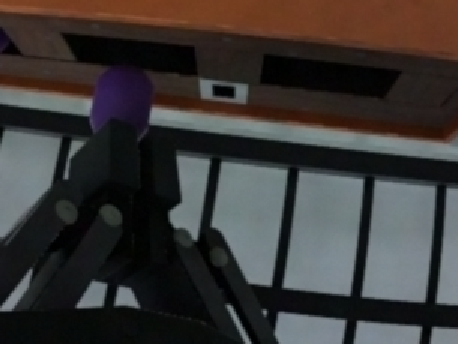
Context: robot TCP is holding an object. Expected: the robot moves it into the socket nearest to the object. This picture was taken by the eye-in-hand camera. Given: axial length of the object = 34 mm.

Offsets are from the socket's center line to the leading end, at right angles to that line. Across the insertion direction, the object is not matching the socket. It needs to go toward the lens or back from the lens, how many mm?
Back from the lens, 3 mm.
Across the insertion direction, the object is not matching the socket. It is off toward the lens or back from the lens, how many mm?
Toward the lens, 3 mm.
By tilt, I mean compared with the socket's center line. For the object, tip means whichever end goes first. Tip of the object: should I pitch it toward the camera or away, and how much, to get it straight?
Toward, 7°
